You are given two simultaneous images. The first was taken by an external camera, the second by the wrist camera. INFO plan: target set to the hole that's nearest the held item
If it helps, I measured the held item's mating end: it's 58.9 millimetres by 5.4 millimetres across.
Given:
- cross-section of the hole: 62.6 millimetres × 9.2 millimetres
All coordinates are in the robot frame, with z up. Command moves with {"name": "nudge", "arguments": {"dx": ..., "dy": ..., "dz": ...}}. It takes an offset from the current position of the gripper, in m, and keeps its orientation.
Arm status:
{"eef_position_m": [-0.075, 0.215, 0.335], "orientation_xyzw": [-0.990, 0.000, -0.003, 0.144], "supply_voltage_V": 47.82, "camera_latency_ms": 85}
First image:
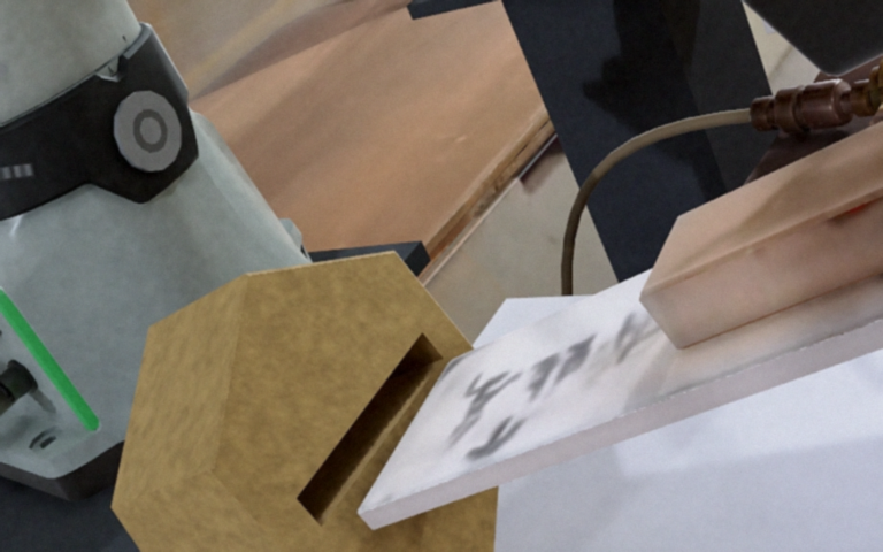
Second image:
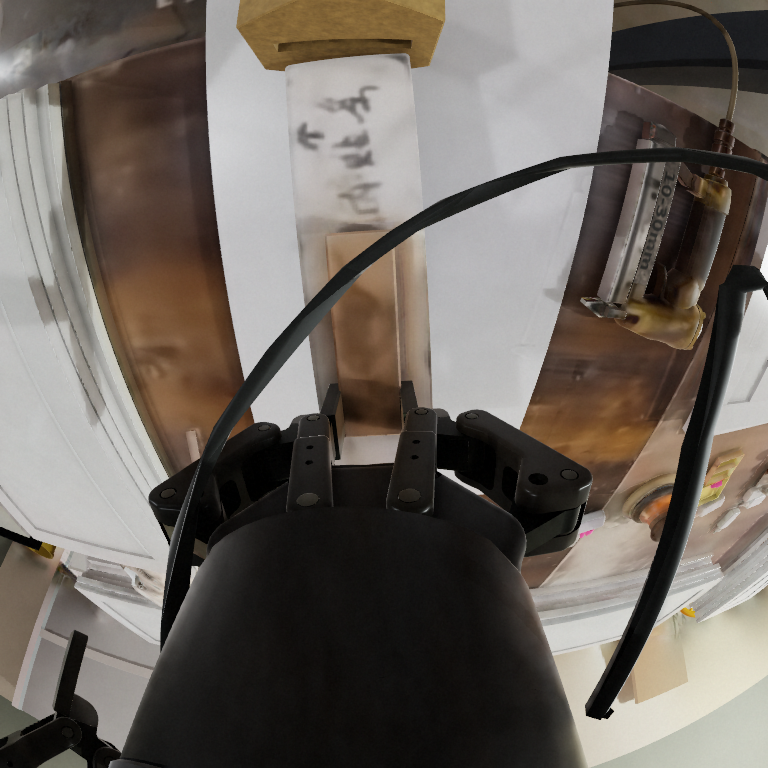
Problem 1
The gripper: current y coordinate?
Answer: 0.215 m
